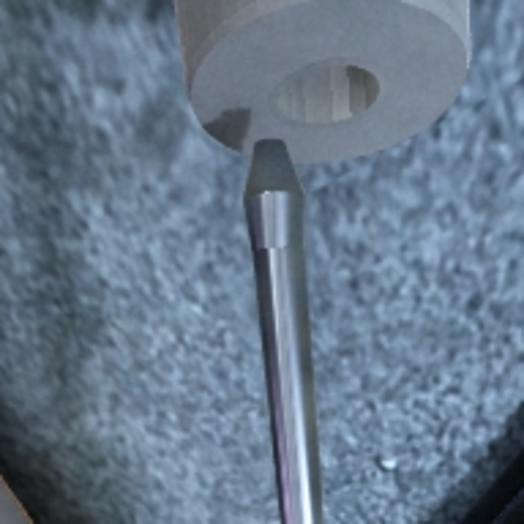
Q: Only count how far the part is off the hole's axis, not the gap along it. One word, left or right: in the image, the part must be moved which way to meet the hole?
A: right
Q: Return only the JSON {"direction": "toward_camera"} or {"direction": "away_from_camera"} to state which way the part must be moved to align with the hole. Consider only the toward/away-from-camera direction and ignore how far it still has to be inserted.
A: {"direction": "away_from_camera"}
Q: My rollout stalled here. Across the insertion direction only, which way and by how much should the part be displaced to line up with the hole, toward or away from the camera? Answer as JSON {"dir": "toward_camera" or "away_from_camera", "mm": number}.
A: {"dir": "away_from_camera", "mm": 2}
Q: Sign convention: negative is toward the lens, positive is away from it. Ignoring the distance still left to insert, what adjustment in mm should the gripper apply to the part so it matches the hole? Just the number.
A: 2
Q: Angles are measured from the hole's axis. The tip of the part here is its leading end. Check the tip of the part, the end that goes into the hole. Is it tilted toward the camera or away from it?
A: Toward the camera
